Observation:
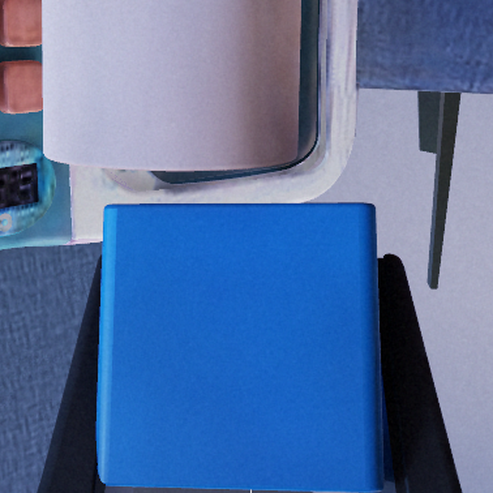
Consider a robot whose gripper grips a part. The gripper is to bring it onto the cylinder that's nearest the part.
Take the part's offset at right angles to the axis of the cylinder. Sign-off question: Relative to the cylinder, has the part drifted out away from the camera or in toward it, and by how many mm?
Out away from the camera, 2.8 mm
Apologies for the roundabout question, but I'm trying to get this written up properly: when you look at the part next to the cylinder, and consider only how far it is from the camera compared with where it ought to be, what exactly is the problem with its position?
It's too far from the camera
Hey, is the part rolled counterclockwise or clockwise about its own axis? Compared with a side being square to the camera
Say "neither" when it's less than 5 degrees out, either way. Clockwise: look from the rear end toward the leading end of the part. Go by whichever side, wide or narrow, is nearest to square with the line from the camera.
counterclockwise
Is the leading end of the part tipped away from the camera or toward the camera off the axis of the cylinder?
away
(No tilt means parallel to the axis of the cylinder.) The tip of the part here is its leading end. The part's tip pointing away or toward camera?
away
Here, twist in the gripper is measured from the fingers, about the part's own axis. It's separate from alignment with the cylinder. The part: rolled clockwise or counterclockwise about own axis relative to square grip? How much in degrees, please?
counterclockwise, 7 degrees
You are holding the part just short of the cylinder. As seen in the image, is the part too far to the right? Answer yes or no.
Yes
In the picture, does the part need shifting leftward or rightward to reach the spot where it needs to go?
It needs shifting leftward.
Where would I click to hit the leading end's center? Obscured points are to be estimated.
(250, 216)
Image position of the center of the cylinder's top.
(171, 155)
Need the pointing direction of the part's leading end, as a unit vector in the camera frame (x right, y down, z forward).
[0.01, -0.99, 0.14]
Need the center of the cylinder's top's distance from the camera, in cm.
12.4 cm
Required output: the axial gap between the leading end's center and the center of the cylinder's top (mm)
7.3 mm
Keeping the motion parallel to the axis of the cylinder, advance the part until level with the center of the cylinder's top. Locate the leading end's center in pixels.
(251, 154)
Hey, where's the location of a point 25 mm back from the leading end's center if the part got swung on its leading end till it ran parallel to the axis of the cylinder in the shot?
(246, 422)
